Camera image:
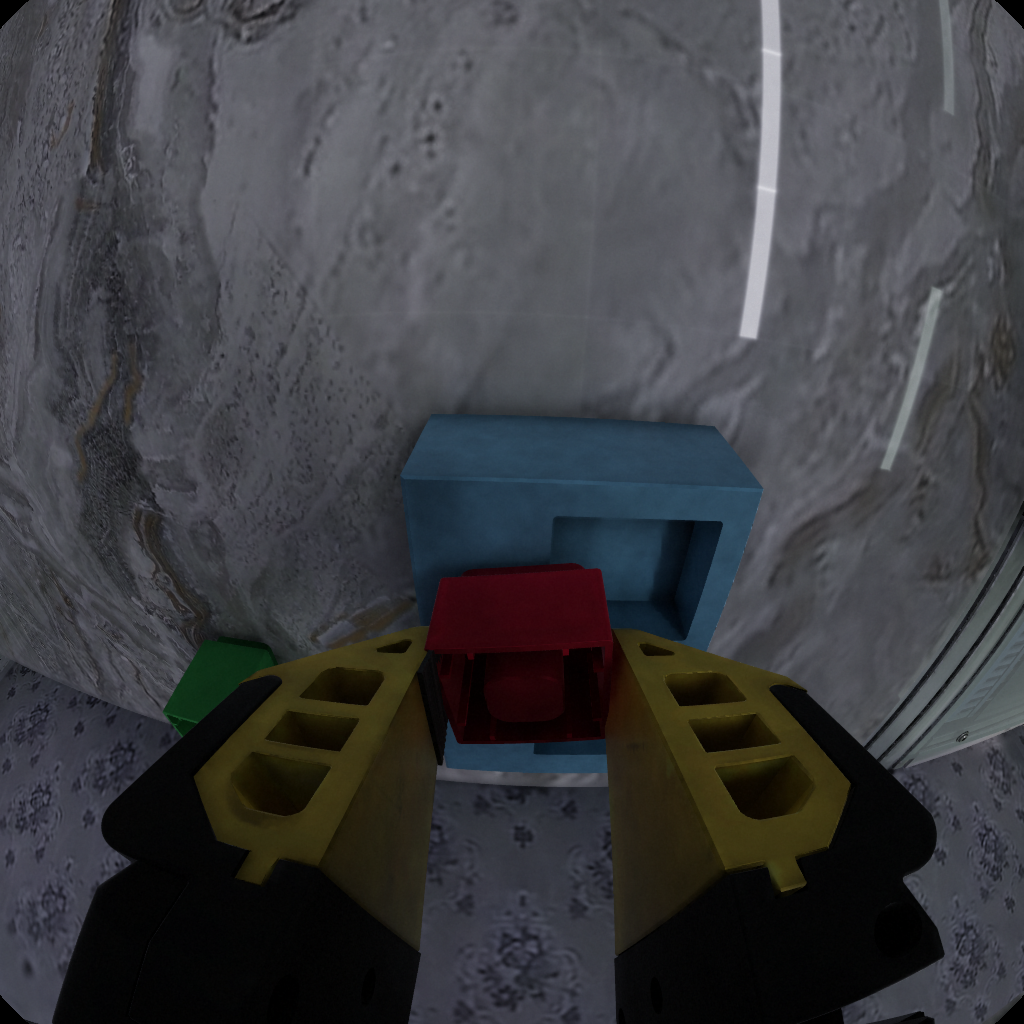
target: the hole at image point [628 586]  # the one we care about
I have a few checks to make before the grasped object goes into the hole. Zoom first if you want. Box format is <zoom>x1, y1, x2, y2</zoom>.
<zoom>260, 340, 880, 960</zoom>
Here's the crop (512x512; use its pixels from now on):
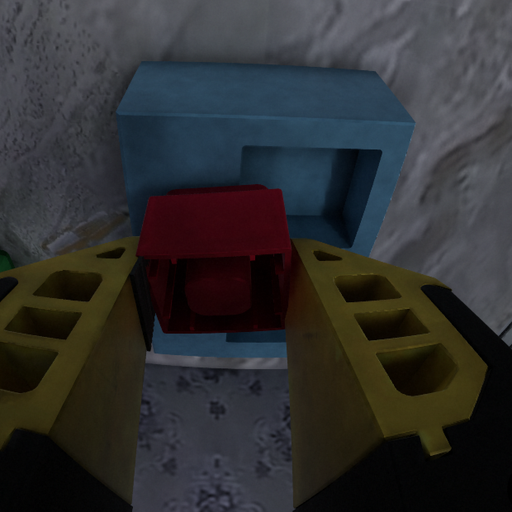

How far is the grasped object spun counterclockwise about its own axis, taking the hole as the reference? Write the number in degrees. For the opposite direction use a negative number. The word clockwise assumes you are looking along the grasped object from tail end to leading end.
7

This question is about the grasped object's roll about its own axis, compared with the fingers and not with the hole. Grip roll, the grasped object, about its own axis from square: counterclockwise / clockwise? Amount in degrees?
counterclockwise, 6°

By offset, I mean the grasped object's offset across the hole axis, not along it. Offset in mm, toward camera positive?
-3.0 mm

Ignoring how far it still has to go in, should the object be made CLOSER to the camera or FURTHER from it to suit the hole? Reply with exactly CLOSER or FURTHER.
CLOSER

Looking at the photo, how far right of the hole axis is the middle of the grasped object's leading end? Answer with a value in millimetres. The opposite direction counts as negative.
-22.8

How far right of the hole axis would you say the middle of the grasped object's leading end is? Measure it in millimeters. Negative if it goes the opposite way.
-22.8

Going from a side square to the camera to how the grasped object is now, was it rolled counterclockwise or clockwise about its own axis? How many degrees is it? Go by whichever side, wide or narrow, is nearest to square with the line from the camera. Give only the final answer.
counterclockwise, 6°

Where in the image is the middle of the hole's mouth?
(304, 203)

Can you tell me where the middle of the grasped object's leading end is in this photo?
(220, 224)

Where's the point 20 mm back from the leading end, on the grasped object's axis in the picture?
(219, 283)

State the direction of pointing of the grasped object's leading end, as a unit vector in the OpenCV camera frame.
[0.04, -0.54, 0.84]

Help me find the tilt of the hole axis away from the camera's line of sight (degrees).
43°

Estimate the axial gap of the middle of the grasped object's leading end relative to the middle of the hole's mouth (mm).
1.5 mm

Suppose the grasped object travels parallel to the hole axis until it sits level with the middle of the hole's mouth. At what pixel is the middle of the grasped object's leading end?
(220, 220)

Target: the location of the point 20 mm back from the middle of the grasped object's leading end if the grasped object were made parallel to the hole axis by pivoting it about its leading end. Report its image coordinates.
(219, 283)
